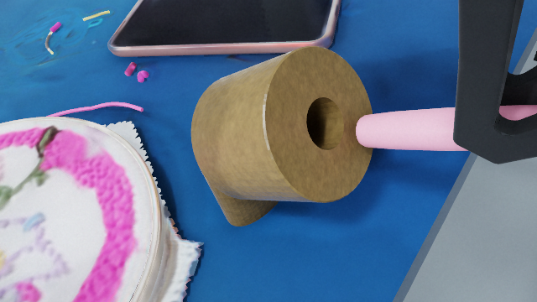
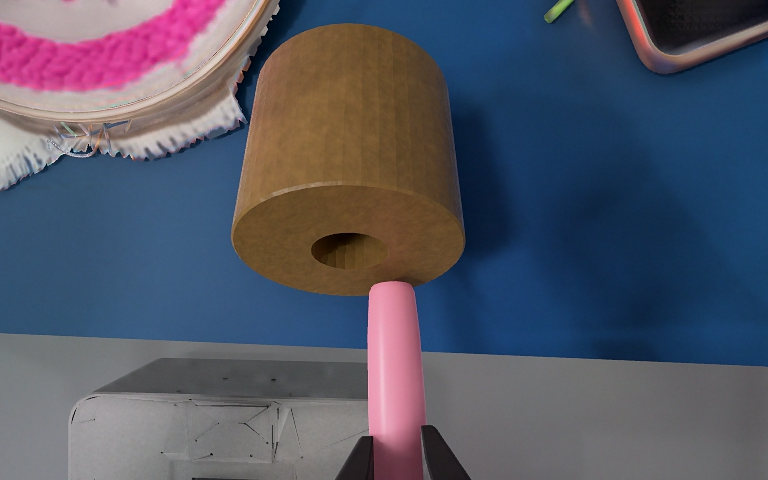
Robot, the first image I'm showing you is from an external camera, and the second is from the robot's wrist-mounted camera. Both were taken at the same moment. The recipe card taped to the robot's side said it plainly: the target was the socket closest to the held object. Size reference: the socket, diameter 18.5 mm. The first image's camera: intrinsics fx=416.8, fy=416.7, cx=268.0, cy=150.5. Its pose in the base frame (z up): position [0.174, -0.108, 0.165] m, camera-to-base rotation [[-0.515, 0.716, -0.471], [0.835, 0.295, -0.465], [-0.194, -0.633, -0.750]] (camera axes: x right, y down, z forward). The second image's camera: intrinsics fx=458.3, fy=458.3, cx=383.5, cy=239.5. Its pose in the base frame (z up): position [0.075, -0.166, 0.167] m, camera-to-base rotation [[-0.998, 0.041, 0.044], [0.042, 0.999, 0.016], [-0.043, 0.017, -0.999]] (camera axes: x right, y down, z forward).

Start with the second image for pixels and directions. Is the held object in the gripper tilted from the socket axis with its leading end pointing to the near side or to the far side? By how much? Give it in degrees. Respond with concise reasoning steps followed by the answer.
If it were straight, the held object would be seen about 66° from end-on
It's seen about 74° from end-on
Its back end leans 74 - 66 = 8° to the far side, so its leading end points to the near side
=> 8 deg to the near side
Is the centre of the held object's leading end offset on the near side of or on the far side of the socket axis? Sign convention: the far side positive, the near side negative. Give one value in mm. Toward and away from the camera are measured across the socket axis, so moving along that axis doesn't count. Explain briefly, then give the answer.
The second image: leading end at [391, 287], socket at [350, 252]
The first image: leading end at [363, 131], socket at [325, 123]
Let g be the gap along the axis, d the offset away from the second image's camera, and s the offset to the right in the second image
s ≈ 10.3 mm
In the second image it looks 8.8 mm out along the axis: 0.88 g + 0.47 d - 0.03 s = 8.8
In the first image it looks 4.9 mm across the axis (down is positive): 0.84 d - 0.54 s = 4.9
Solving: g = 3.7 mm, d = 12.5 mm
=> 12.5
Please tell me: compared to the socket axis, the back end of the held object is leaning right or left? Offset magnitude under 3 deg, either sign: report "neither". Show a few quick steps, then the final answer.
Leading end at [391, 287]
30 mm back along its center line: [397, 410]
If it were straight, that would be at [394, 408]
The difference has a component of 3.3 px right
At about 4.32 px/mm, that's 3.3 / 4.32 = 0.8 mm
Its back end leans asin(0.8 / 30) = 2° that way, so its leading end points left
=> neither
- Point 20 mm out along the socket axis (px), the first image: [372, 116]
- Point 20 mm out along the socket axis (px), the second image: [347, 333]
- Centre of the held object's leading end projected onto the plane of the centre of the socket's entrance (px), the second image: [391, 274]
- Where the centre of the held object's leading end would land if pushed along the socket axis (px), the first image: [356, 132]
